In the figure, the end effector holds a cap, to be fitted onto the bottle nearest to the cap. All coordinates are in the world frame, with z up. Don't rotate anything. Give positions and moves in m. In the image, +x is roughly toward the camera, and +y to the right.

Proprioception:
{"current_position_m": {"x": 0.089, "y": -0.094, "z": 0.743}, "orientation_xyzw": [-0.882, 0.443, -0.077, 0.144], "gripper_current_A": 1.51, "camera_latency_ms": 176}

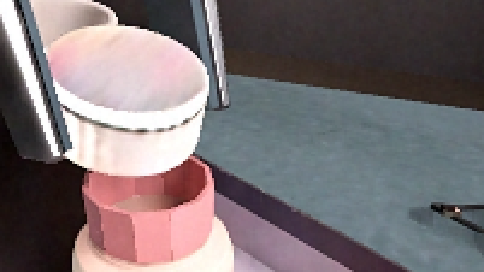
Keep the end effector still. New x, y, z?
{"x": 0.089, "y": -0.094, "z": 0.743}

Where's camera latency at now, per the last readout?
176 ms
